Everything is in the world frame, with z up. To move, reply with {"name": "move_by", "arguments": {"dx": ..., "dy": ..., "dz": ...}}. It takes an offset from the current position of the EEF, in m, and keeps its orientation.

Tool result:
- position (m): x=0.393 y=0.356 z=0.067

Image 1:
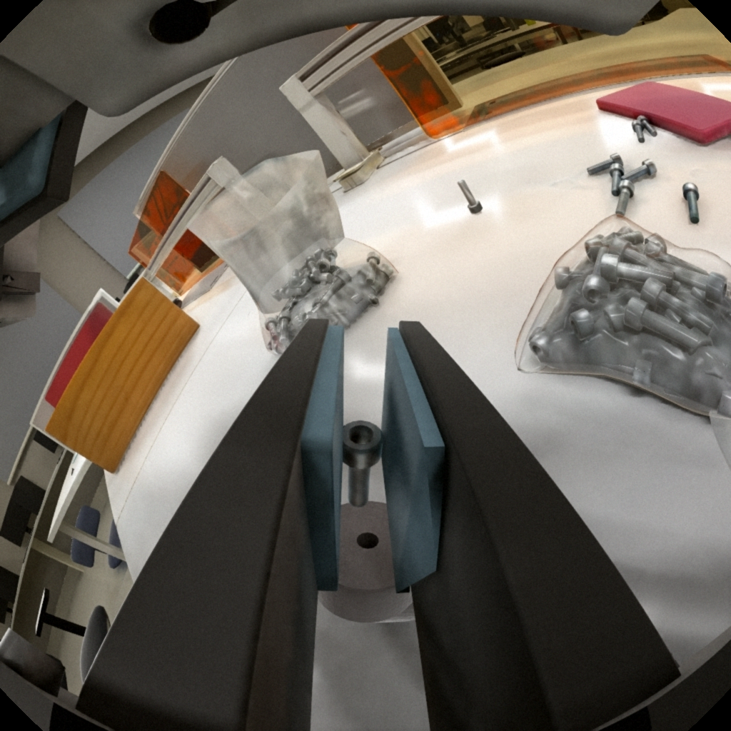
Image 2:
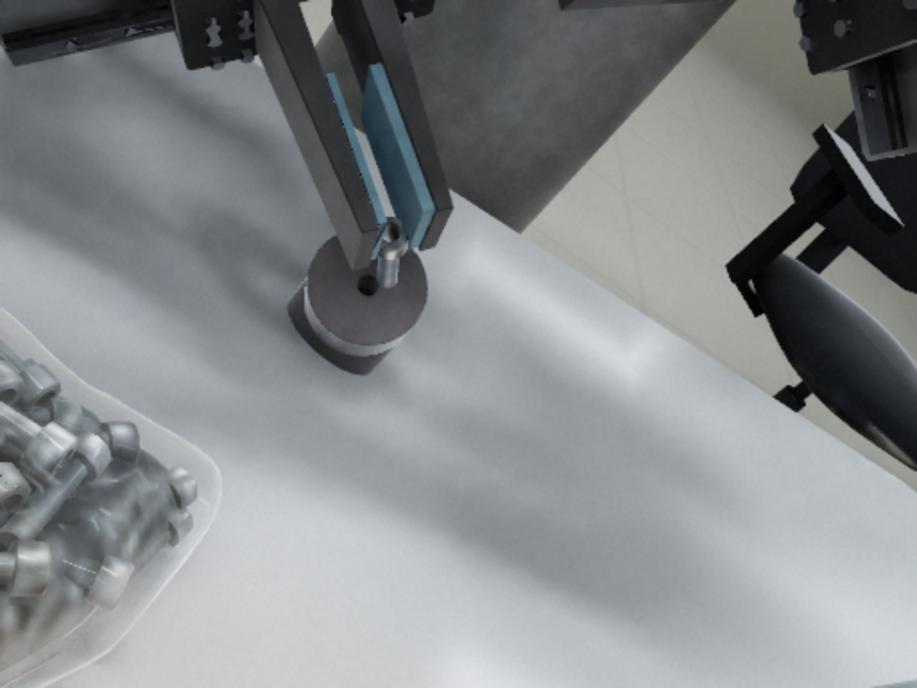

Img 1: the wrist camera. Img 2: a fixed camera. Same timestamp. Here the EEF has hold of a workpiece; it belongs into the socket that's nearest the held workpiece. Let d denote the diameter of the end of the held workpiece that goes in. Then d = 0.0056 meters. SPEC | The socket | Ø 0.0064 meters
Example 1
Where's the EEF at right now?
x=0.393 y=0.356 z=0.067
